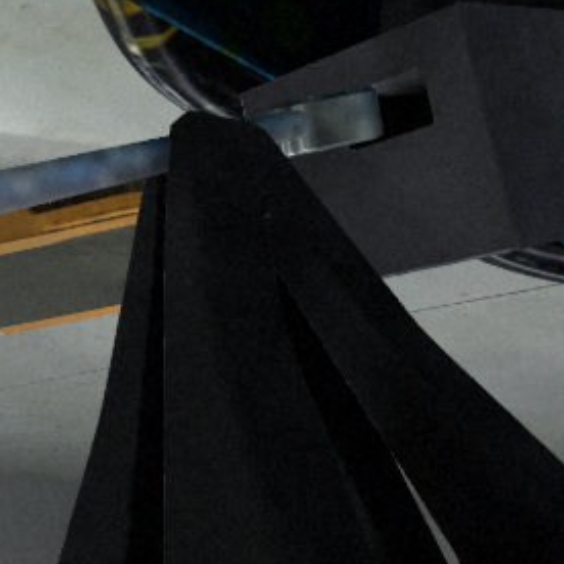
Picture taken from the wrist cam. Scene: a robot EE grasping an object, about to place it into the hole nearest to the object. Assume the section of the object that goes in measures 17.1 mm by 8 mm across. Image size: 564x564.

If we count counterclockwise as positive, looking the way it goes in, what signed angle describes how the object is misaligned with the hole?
-8°
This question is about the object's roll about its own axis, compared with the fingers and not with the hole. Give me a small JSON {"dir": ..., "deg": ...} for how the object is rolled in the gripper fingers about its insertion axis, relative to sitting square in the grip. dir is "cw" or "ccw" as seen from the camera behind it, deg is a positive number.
{"dir": "cw", "deg": 20}
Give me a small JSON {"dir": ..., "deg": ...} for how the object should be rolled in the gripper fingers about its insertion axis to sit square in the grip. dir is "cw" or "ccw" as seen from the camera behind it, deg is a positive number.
{"dir": "ccw", "deg": 20}
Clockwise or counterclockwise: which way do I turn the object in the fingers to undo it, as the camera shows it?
counterclockwise
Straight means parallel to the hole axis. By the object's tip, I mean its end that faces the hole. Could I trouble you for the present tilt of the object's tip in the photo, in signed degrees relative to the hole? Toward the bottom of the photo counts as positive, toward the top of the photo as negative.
-5°
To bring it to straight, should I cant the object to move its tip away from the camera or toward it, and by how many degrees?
Tip toward the camera, 12°
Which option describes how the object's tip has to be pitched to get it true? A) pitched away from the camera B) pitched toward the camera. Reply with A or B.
B
